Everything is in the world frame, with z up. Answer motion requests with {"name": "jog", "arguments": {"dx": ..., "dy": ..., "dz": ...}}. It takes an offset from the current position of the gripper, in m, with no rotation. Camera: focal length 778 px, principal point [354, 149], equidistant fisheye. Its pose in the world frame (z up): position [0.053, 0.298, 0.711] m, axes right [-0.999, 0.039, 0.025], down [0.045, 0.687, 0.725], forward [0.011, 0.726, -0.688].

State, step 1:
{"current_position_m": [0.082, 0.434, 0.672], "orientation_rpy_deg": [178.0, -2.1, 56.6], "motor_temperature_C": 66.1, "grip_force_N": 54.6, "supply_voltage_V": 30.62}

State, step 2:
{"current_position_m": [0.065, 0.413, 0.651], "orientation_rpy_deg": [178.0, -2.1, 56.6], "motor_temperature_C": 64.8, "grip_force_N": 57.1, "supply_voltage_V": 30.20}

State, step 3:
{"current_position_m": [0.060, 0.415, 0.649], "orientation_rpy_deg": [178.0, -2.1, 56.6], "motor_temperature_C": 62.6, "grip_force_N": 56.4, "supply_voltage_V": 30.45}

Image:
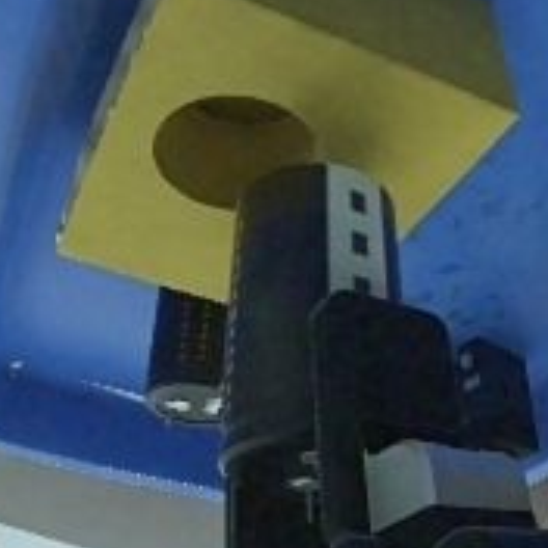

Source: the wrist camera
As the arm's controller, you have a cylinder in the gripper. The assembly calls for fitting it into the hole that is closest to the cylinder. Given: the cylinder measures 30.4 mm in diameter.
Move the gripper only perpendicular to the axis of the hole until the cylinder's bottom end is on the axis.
{"name": "jog", "arguments": {"dx": 0.016, "dy": -0.003, "dz": 0.000}}
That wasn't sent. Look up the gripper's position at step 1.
[0.082, 0.434, 0.672]
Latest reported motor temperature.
62.6 C
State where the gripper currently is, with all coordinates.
[0.060, 0.415, 0.649]
